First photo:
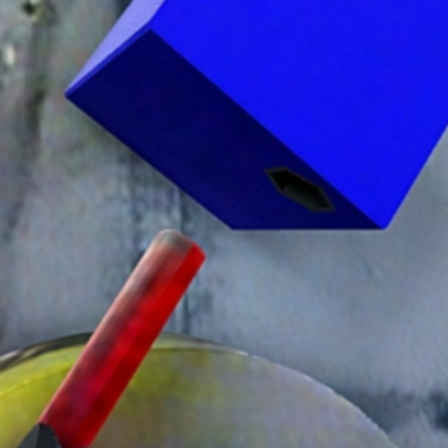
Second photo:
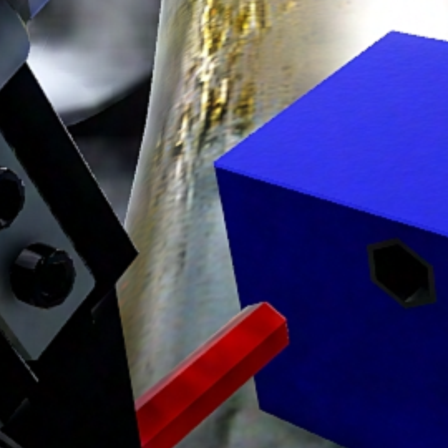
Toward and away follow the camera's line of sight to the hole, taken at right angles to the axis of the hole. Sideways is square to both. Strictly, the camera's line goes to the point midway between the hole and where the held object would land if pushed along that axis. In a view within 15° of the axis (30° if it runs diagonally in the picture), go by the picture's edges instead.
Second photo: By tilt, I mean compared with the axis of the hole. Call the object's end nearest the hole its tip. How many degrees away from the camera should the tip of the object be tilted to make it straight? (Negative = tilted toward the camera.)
-2°
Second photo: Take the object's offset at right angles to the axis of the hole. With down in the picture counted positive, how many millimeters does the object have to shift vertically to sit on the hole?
6.2 mm
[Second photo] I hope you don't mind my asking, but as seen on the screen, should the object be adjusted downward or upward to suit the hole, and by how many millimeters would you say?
Downward, 6.2 mm
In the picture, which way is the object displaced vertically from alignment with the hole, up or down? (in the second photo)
Up
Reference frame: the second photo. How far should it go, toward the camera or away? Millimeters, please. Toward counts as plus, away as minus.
+6.8 mm
